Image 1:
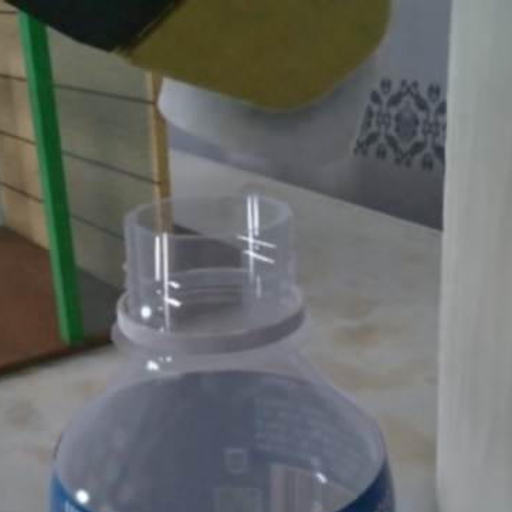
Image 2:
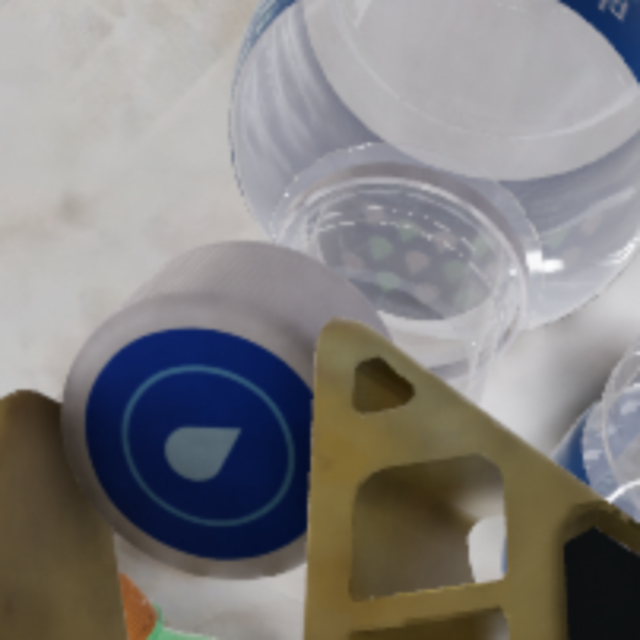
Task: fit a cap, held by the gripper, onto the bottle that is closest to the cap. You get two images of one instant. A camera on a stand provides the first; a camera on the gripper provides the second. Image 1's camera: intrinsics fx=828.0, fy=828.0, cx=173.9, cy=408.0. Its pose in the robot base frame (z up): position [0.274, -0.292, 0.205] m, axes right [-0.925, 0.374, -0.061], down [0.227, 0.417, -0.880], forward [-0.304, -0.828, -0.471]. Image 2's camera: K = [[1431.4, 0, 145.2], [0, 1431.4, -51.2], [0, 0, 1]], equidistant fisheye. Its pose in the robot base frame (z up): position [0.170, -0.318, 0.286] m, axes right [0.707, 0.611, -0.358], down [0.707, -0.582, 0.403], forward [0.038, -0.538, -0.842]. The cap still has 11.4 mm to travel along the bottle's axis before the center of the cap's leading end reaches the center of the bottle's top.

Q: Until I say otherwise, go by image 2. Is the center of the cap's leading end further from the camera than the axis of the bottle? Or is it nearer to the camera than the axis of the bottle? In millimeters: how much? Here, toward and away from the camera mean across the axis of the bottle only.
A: Nearer, 2 mm

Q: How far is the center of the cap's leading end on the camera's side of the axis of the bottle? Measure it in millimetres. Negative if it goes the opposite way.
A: 2

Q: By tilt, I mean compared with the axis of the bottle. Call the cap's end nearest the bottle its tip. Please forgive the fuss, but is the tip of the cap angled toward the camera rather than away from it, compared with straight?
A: No
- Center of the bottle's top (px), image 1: (206, 213)
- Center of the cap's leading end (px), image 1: (255, 127)
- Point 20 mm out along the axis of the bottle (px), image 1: (200, 75)
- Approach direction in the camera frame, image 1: [0.06, 0.88, 0.47]
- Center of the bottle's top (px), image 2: (366, 364)
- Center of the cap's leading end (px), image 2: (255, 382)
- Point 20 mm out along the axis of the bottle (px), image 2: (316, 493)
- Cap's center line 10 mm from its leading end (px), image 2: (224, 424)
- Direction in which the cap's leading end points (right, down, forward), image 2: [0.36, -0.13, 0.92]
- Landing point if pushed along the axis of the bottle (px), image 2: (286, 315)
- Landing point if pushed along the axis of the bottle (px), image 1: (256, 200)
